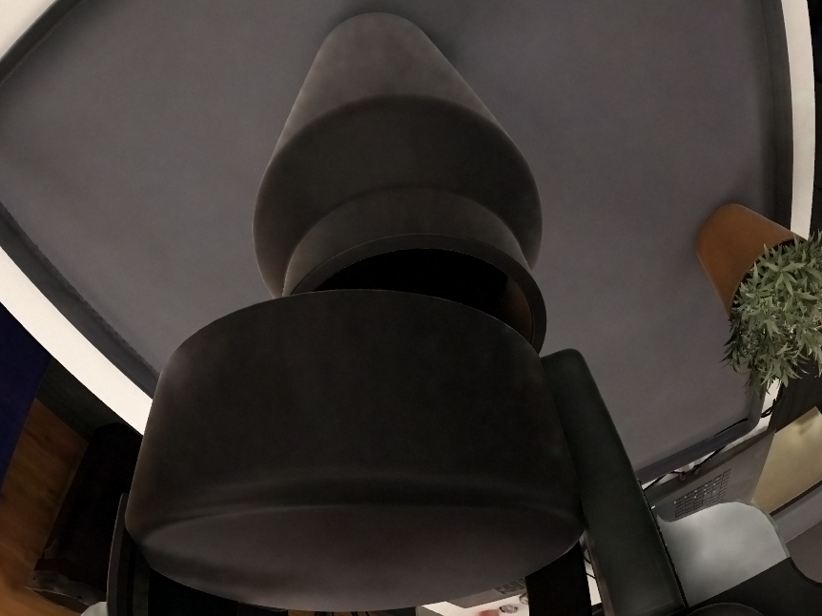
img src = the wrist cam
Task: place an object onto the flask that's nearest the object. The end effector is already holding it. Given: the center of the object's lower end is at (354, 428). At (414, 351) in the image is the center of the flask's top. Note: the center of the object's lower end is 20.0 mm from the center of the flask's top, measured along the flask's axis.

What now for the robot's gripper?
Swing the object's back end 4.8 deg towards the camera, pivoting on its leading end. Move the object 11 mm right and 4 mm away from the camera. Then guide it straight on.
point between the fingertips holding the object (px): (365, 428)
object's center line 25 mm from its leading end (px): (361, 587)
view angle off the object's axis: 59.4 deg
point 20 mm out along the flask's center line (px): (425, 439)
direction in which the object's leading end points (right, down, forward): [-0.07, -0.62, 0.78]
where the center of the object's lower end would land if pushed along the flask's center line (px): (353, 338)
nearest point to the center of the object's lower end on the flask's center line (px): (425, 439)
